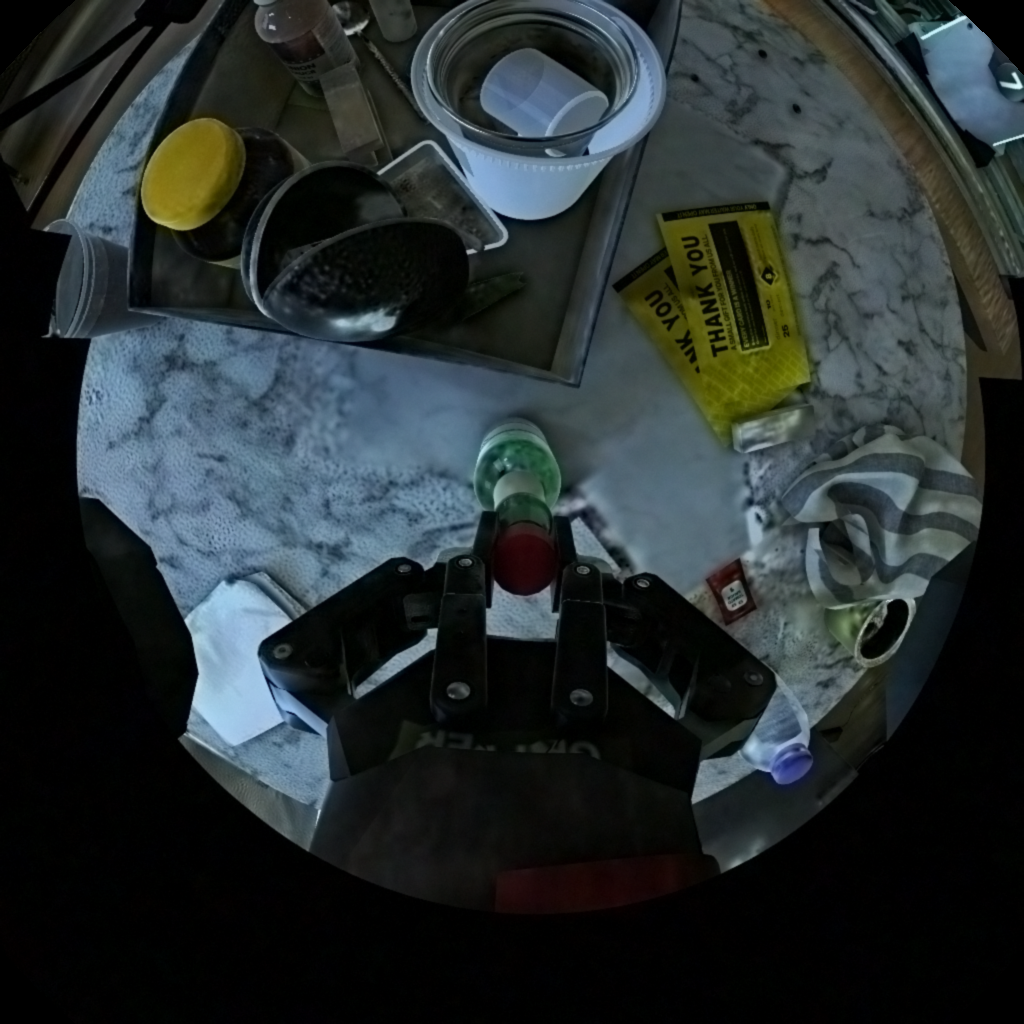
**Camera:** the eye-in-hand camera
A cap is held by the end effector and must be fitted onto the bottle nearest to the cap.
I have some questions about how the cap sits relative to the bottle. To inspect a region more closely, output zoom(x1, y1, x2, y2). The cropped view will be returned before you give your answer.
zoom(470, 480, 580, 590)
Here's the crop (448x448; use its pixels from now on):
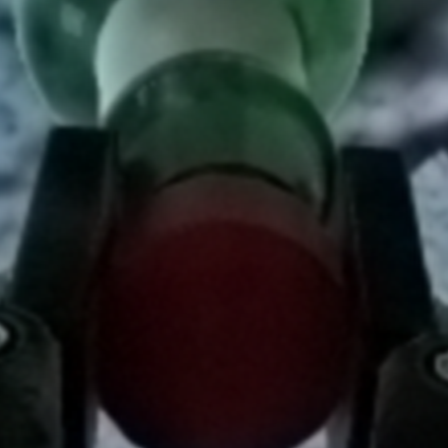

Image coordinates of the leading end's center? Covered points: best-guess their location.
(221, 291)

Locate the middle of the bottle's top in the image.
(223, 250)

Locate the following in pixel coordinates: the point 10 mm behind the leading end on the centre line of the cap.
(219, 330)

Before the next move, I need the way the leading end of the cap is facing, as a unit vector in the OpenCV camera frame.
[0.04, -0.26, 0.96]

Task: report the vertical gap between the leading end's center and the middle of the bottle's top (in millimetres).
2 mm

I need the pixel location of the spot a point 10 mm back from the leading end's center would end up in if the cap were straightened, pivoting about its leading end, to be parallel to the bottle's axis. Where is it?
(225, 337)

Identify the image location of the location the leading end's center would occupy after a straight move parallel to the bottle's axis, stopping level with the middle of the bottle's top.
(220, 284)

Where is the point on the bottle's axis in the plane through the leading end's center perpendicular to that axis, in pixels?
(224, 257)

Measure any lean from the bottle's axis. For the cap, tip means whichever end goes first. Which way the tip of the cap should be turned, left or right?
It should be turned to the left.

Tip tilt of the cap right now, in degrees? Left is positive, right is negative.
-3°

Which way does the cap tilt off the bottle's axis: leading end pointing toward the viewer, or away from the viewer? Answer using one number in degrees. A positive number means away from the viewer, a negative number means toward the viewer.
4

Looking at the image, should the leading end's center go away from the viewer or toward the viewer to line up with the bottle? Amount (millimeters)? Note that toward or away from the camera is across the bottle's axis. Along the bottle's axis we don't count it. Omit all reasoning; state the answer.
Toward, 3 mm

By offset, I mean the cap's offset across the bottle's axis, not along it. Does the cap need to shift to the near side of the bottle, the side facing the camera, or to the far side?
near
